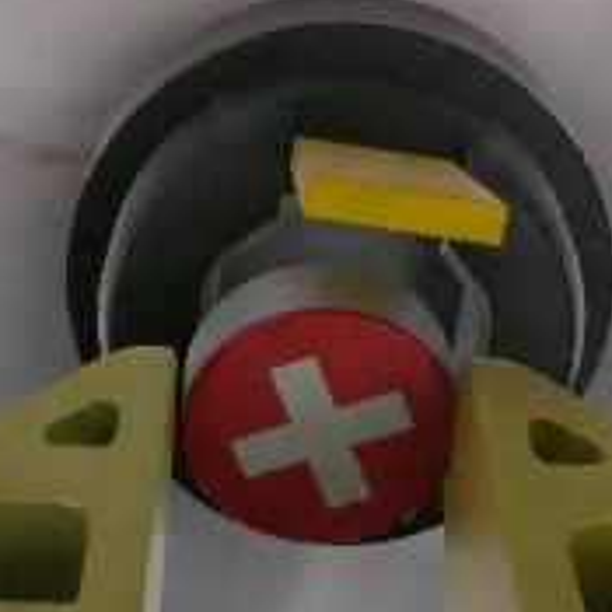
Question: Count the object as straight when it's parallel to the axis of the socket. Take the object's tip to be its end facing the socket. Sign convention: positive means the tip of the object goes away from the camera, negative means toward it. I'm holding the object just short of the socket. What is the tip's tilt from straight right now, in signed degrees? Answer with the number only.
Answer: -8

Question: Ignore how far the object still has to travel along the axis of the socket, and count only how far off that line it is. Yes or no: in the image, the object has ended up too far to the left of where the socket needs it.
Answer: Yes

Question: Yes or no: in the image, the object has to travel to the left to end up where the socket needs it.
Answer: No

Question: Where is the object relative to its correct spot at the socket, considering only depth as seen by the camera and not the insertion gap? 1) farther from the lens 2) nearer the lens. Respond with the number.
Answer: 2
